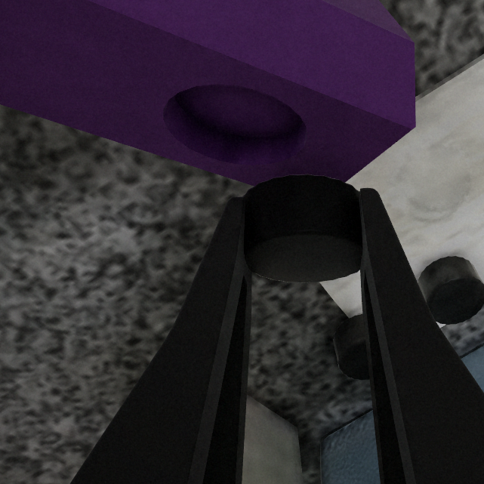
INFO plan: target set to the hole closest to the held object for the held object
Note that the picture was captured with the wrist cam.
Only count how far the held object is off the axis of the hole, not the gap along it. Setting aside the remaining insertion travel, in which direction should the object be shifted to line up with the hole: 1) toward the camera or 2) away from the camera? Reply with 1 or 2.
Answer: 1

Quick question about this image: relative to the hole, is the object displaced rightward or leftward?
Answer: It's displaced rightward.

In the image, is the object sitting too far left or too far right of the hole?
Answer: Right

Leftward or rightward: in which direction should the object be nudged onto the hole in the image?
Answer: Leftward

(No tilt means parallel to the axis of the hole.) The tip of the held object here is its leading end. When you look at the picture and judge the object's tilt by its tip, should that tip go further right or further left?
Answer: The tip should go further right.

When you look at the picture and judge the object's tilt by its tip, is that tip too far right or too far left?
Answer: The tip is too far left.
